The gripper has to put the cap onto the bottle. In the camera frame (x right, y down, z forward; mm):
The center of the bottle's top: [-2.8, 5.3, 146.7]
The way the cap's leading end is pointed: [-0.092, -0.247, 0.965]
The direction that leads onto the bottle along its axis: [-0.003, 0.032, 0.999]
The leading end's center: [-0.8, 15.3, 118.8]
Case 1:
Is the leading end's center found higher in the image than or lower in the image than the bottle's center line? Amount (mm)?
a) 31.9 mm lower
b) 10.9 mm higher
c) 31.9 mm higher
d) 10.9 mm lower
d

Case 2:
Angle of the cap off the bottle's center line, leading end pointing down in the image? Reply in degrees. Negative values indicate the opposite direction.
-16.1

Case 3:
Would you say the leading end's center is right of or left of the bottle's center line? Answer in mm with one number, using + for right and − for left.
1.9

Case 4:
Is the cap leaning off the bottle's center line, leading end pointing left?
yes
